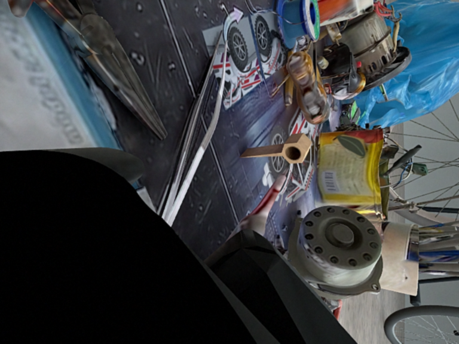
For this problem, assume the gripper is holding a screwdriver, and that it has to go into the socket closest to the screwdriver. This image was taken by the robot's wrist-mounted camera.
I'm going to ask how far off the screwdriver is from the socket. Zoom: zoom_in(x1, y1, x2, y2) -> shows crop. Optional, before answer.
zoom_in(240, 130, 340, 230)
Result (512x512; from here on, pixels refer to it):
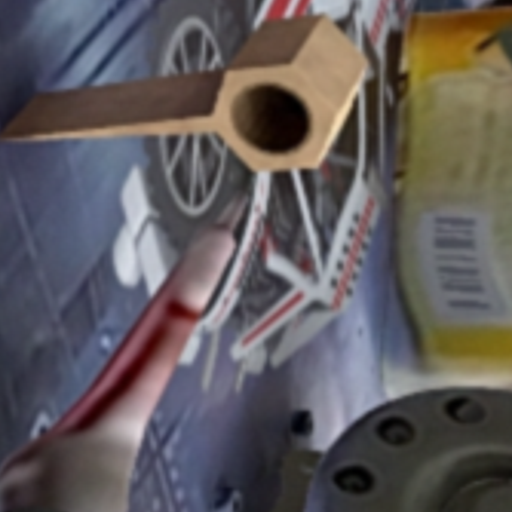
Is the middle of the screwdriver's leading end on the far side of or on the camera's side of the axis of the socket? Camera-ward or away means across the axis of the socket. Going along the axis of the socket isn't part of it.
Camera's side
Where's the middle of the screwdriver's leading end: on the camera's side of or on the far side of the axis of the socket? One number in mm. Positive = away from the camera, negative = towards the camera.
-2
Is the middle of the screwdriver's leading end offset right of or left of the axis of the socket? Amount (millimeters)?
Right, 2 mm
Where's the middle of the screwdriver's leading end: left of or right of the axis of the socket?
Right
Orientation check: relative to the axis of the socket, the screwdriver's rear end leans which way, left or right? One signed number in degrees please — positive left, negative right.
-1
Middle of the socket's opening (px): (271, 119)
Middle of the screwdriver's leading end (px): (243, 194)
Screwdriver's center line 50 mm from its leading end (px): (95, 445)
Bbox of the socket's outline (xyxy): [235, 85, 308, 152]
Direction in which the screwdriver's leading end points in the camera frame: [0.45, -0.52, 0.73]
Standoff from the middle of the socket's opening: 21 mm
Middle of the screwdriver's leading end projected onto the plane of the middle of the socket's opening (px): (291, 117)
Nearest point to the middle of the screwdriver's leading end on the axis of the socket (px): (222, 196)
